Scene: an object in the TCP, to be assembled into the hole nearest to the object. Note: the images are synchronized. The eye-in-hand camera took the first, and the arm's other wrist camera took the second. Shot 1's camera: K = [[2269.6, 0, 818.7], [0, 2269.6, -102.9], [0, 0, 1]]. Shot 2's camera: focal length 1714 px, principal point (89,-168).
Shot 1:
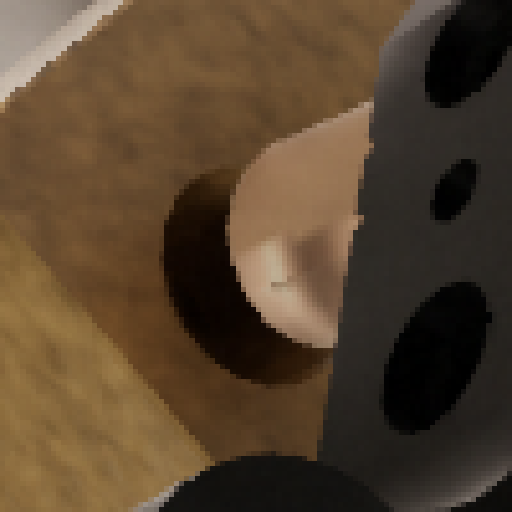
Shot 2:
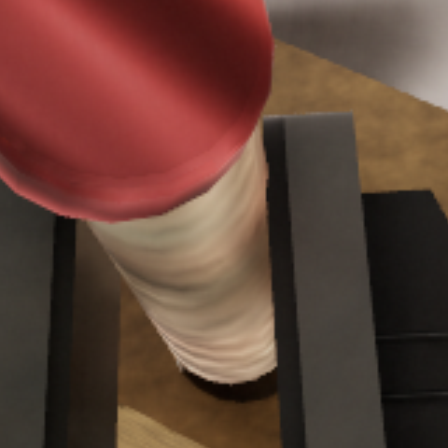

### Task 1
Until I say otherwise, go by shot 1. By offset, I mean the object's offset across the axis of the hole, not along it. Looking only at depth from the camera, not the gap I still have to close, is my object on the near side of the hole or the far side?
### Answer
It's on the near side.
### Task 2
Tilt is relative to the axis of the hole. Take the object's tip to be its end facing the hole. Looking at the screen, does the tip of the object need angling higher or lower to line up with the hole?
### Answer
Lower
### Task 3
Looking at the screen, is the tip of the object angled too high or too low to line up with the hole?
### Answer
Too high
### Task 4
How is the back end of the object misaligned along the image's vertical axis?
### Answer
Tilted down
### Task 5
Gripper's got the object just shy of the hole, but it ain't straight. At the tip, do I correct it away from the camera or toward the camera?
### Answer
Toward
